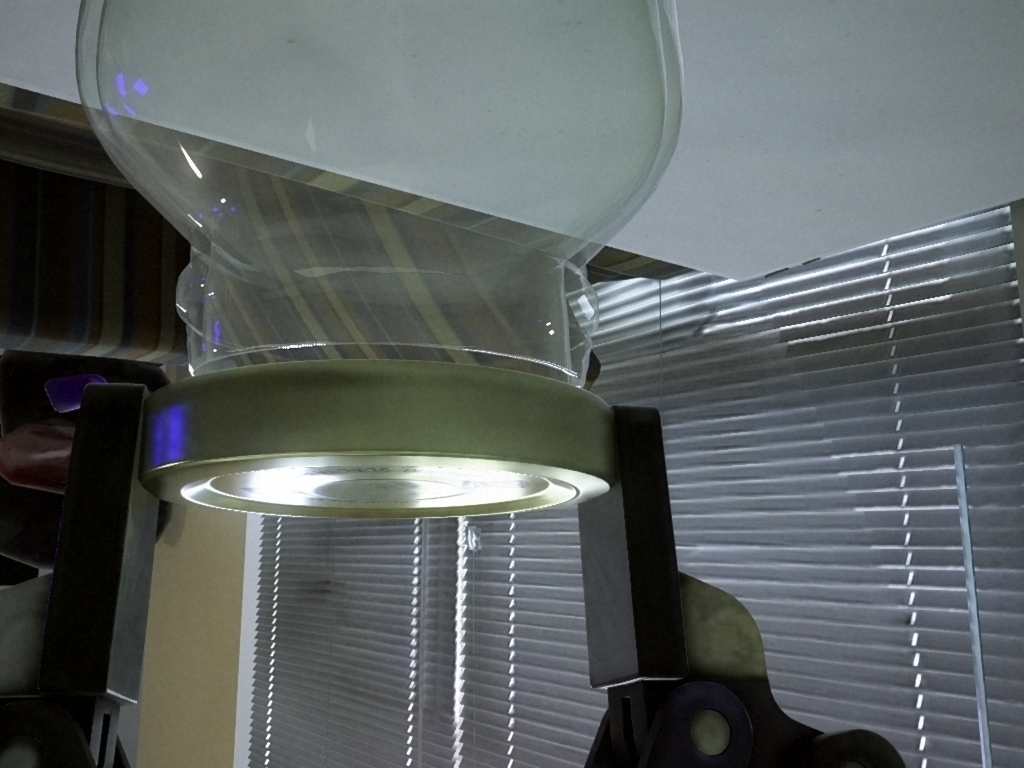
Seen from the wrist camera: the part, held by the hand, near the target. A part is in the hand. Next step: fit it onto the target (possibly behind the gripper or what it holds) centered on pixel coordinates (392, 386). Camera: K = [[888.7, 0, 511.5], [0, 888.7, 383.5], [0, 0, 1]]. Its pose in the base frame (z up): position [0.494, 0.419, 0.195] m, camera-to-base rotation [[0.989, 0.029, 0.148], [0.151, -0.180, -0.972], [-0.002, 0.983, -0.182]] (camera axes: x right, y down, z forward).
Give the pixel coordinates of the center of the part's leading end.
(385, 421)
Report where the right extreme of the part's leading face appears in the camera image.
(606, 423)
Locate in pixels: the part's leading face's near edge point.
(386, 357)
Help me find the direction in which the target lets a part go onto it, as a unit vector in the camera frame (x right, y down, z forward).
[0.00, -0.98, 0.18]
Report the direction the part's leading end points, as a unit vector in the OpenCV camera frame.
[-0.02, -0.97, 0.25]
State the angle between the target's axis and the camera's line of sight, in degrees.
79.8 deg
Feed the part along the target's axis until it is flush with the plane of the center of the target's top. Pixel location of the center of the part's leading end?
(386, 386)
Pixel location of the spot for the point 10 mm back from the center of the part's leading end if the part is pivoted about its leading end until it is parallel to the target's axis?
(383, 490)
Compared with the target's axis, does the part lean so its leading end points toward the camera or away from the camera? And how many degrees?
away, 4.2 deg
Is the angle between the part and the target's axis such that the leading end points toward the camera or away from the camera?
away
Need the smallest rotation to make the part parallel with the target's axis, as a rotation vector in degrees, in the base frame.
[4, 0, 0]
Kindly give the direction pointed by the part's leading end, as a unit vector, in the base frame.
[-0.01, -0.07, -1.00]
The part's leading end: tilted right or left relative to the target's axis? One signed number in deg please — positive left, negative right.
+0.5
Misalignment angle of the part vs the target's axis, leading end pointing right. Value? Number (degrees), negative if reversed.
-0.5
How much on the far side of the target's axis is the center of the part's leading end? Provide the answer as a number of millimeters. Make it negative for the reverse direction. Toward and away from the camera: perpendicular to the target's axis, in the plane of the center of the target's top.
0
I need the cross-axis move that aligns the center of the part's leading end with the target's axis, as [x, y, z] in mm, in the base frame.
[0.9, -0.1, 0.0]
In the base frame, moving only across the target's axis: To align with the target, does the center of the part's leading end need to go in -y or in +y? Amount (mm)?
0 mm
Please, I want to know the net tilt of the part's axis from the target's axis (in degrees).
4.2 deg
